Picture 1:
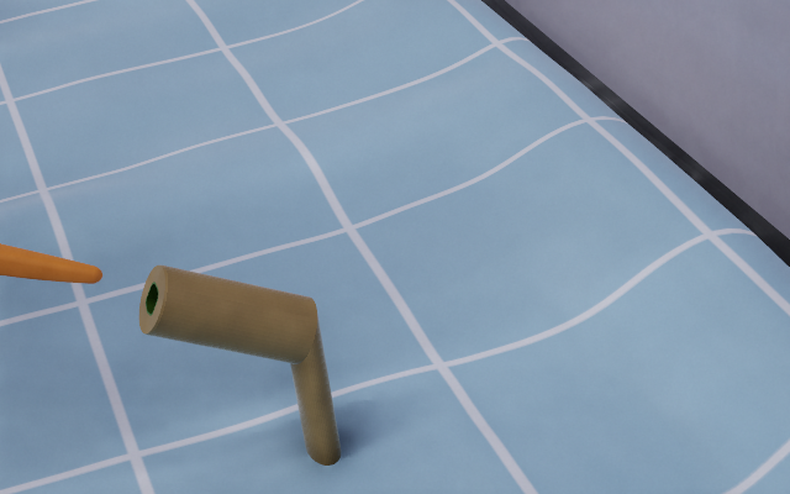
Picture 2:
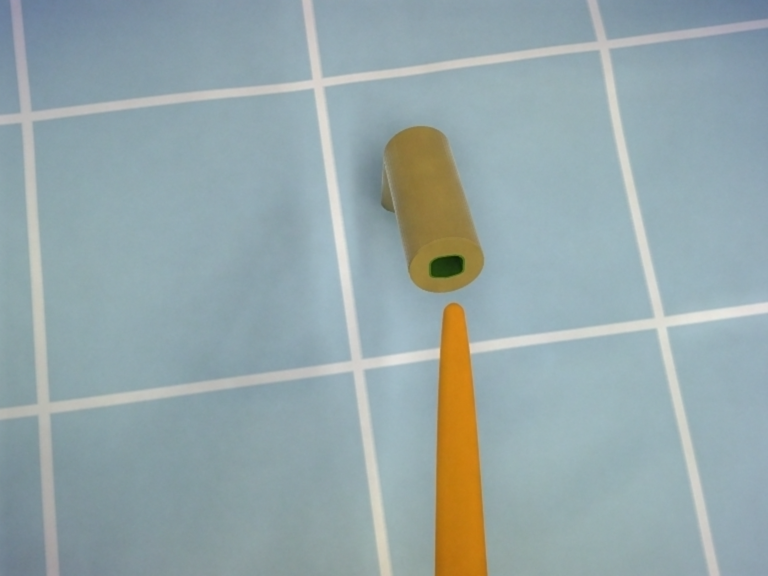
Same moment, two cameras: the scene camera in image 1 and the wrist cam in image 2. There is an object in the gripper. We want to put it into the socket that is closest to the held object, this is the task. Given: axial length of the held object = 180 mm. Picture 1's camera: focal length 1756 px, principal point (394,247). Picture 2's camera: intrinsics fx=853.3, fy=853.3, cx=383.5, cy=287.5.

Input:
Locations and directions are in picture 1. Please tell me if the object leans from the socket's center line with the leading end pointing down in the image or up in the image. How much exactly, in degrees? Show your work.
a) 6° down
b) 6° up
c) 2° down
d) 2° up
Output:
Leading end at (102,276)
20 mm back along its center line: (12,260)
If it were straight, that would be at (15,258)
The difference has a component of 2.6 px down in the image
At about 4.56 px/mm, that's 2.6 / 4.56 = 0.6 mm
Its back end leans asin(0.6 / 20) = 2° that way, so its leading end points up in the image
Final answer: d
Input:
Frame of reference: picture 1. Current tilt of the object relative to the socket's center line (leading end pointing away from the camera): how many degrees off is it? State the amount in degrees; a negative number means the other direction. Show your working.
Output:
Leading end at (102,276)
20 mm back along its center line: (12,260)
If it were straight, that would be at (15,258)
The difference has a component of 4.4 px farther from the camera
At about 1.11 px/mm, that's 4.4 / 1.11 = 4.0 mm
Its back end leans asin(4.0 / 20) = 12° that way, so its leading end points closer to the camera
Final answer: -12
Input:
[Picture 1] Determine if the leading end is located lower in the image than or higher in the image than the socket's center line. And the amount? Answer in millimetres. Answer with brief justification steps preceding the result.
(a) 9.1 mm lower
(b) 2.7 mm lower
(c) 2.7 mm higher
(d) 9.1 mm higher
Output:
Leading end at (102,276), socket at (151,299)
Gap along the axis ≈ 12.4 mm
Pushed straight in, it lands at (154,287)
Its miss has a component of 12.0 px up in the image
Scale that way ≈ 4.42 px/mm
Offset = 12.0 / 4.42 = 2.7 mm
Final answer: c
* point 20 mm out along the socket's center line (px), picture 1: (67,281)
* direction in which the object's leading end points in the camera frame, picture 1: [0.95, 0.18, 0.25]
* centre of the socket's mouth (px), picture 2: (446,267)
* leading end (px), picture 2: (453,304)
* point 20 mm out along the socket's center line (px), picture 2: (466,341)
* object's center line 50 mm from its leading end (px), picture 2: (459,557)
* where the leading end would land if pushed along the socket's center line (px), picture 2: (441,259)
